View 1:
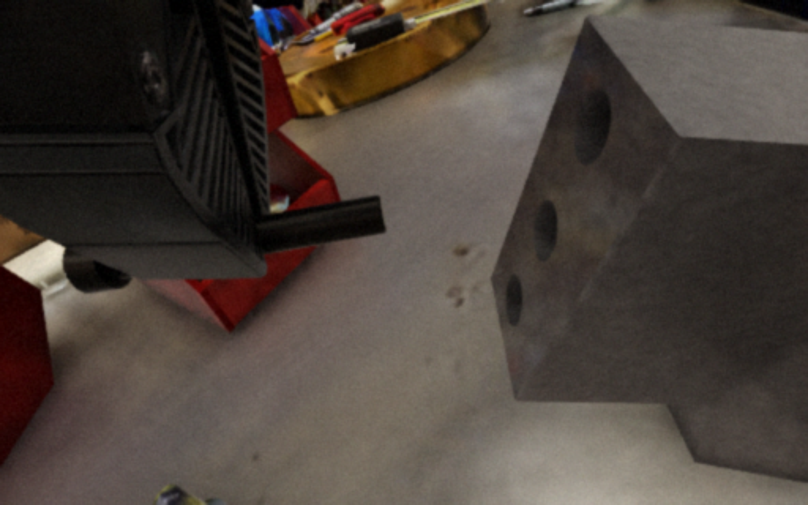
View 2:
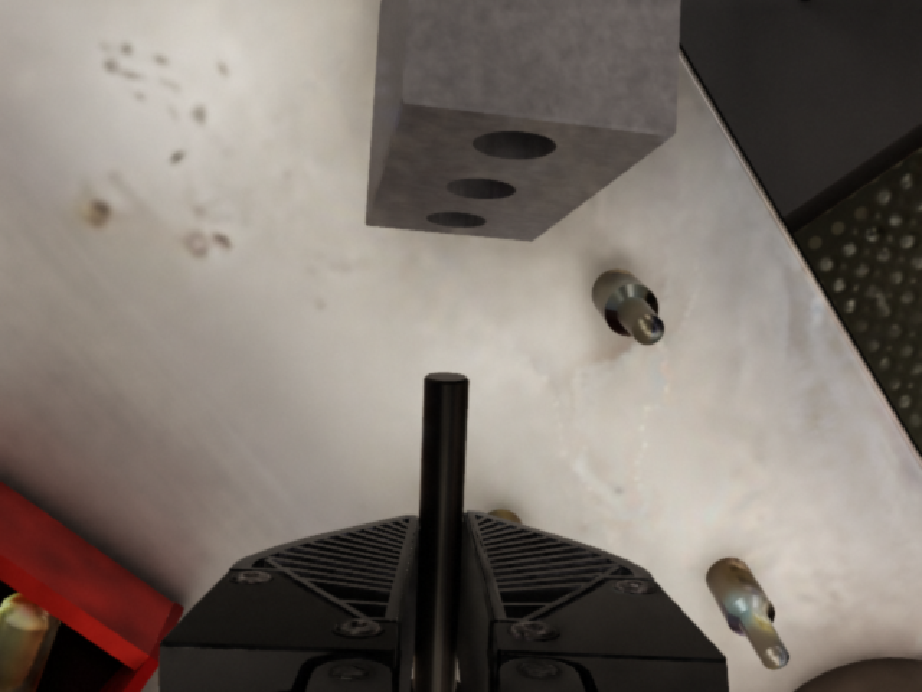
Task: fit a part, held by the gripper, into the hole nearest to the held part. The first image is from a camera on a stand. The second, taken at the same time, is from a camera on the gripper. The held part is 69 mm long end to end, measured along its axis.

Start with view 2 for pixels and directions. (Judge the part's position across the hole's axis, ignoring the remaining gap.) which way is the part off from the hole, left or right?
left

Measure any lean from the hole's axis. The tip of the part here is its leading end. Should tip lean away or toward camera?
away
